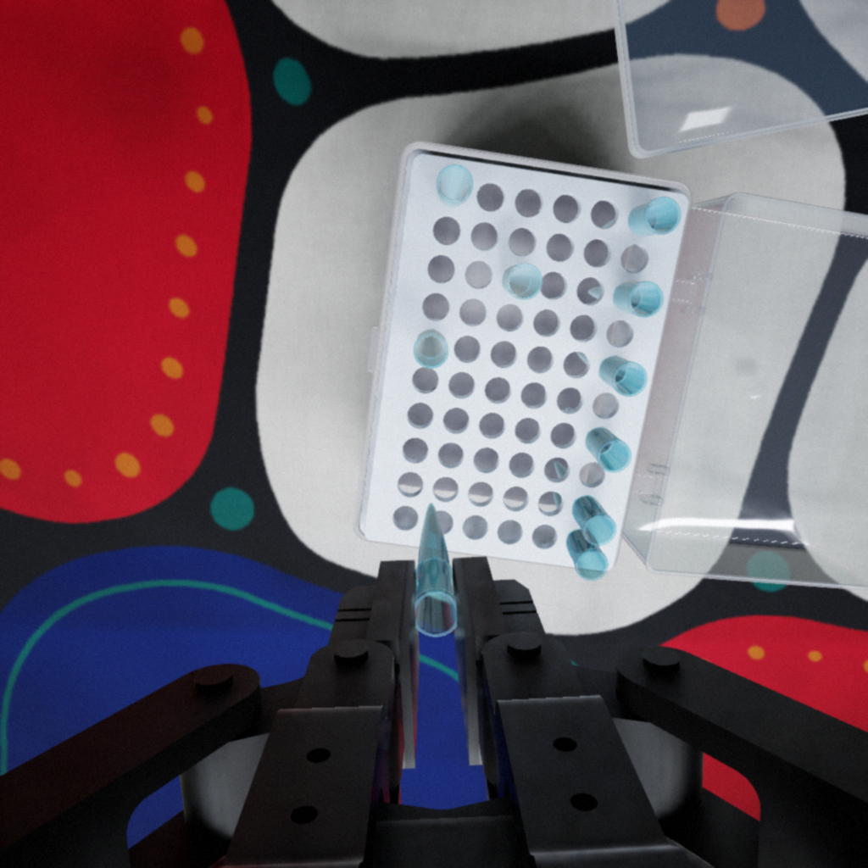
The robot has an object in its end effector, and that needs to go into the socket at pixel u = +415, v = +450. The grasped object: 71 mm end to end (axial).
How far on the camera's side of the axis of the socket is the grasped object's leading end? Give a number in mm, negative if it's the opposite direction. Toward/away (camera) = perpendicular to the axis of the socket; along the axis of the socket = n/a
-11.4
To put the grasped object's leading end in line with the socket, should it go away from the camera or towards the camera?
towards
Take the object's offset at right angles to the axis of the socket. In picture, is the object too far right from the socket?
Yes
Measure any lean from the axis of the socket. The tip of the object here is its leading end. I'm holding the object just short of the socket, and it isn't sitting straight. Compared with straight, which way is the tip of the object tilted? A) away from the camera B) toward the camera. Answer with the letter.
A
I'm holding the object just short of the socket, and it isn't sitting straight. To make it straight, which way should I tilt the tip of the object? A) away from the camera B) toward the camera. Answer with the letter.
B
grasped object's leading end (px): x=431, y=505
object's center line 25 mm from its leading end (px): x=432, y=534
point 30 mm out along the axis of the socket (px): x=413, y=478
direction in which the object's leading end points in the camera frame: [-0.02, -0.19, 0.98]
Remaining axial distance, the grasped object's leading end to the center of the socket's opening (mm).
Hard to tell from nearly end-on: probably 10 to 33 mm. A side view would settle it.
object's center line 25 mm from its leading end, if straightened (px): x=431, y=537
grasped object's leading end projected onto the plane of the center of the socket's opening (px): x=430, y=487
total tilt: 2 degrees
